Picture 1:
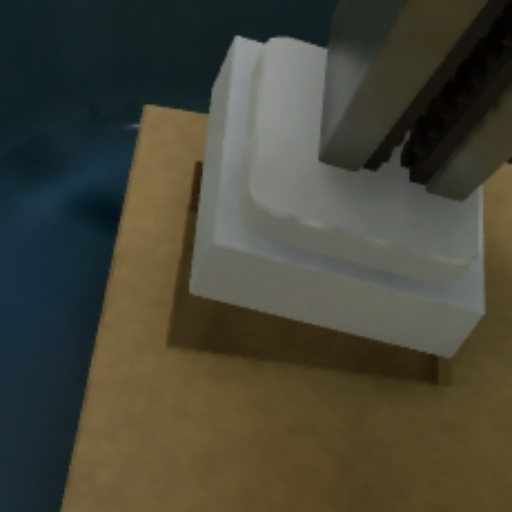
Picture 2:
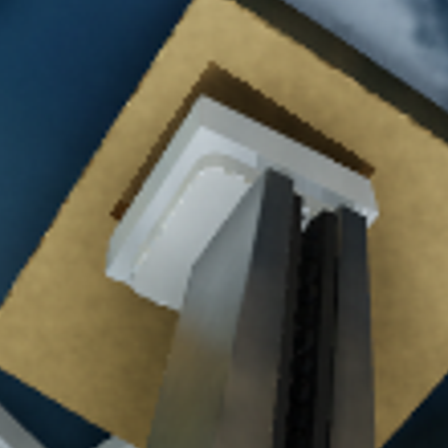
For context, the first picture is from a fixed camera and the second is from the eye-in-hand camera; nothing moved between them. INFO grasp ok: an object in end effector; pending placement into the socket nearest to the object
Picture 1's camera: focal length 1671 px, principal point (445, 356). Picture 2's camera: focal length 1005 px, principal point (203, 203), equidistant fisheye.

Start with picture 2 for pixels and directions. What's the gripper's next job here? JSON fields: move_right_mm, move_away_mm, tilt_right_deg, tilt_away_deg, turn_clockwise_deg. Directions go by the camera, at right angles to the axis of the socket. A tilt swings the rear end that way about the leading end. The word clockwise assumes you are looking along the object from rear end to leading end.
{"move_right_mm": -0.1, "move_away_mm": -0.1, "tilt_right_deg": -7, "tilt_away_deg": -12, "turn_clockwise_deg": 2}
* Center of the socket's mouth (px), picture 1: (318, 268)
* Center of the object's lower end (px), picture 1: (329, 221)
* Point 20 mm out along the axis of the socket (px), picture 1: (345, 139)
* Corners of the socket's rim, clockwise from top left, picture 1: (195, 160), (451, 201), (452, 387), (165, 346)
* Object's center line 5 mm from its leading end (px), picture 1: (343, 195)
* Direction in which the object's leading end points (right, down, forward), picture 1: [-0.39, 0.53, 0.75]
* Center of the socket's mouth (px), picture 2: (240, 192)
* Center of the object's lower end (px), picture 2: (237, 210)
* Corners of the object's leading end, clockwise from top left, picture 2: (200, 93), (371, 179), (269, 309), (108, 239)
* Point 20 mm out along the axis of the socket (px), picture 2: (232, 239)
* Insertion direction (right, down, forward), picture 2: [0.10, -0.36, 0.93]
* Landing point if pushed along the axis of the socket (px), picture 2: (240, 193)
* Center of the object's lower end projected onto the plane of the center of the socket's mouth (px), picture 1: (318, 269)
